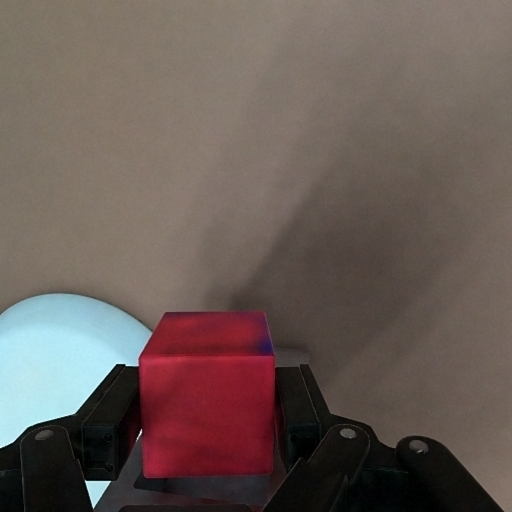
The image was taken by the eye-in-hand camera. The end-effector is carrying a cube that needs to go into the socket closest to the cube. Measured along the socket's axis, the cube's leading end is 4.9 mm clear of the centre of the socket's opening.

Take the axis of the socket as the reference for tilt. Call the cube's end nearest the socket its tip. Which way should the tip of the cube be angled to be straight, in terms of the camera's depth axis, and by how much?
Away from the camera, 5°

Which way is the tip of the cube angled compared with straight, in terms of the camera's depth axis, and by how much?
Toward the camera, 5°

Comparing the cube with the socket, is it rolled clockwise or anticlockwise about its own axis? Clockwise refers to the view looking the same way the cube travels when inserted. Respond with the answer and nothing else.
anticlockwise

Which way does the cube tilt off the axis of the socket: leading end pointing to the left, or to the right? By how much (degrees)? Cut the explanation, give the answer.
left, 2 degrees

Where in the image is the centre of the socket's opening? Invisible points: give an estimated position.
[215, 445]

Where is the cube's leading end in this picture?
[212, 435]

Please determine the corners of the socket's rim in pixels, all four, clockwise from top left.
[179, 401], [279, 411], [265, 506], [131, 488]

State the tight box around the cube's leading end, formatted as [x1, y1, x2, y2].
[142, 403, 273, 480]

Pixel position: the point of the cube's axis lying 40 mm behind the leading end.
[211, 350]

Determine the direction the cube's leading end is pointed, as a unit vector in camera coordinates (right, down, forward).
[-0.01, 0.98, 0.17]

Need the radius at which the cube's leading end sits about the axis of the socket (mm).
1 mm
